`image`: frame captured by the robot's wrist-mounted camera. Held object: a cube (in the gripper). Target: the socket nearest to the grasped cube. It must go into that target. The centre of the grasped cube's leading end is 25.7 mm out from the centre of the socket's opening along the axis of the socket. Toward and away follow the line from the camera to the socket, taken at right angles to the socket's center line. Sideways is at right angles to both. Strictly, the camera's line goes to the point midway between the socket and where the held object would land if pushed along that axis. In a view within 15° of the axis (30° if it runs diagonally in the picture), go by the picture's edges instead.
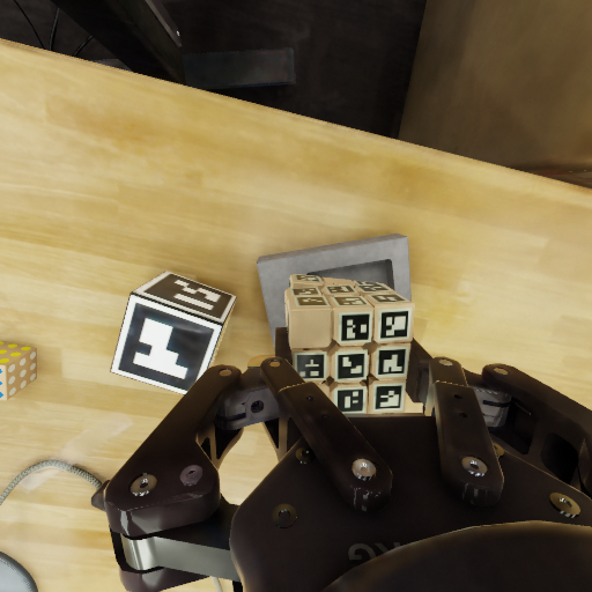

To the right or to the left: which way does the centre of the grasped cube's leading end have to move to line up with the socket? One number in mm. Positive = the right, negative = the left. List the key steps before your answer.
Leading end at (330, 321), socket at (353, 306)
Gap along the axis ≈ 25.7 mm
Pushed straight in, it lands at (325, 307)
Its miss has a component of 25.7 px to the left
Scale that way ≈ 1.41 px/mm
Offset = 25.7 / 1.41 = 18.2 mm
=> 18.2

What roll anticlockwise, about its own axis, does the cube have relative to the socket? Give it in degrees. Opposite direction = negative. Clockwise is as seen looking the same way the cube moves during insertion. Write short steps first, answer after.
Across its leading end, its midline runs from (285, 317) to (374, 324)
Matched to the socket, that would run from (285, 328) to (374, 313)
So it's rolled about 15° clockwise
=> -15

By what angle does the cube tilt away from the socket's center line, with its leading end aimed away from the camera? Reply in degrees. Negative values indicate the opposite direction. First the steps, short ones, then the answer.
If it were straight, the cube would be seen about 24° from end-on
It's seen about 23° from end-on
Its tail end leans 24 - 23 = 1° nearer to the camera, so its leading end points further from the camera
=> 1
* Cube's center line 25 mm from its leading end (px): (337, 337)
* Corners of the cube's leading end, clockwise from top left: (290, 273), (382, 282), (366, 364), (281, 357)
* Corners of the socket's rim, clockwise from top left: (305, 272), (392, 258), (398, 337), (317, 350)
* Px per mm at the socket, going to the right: 1.4
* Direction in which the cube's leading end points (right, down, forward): [-0.04, -0.29, 0.96]
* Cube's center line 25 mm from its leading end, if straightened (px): (336, 338)
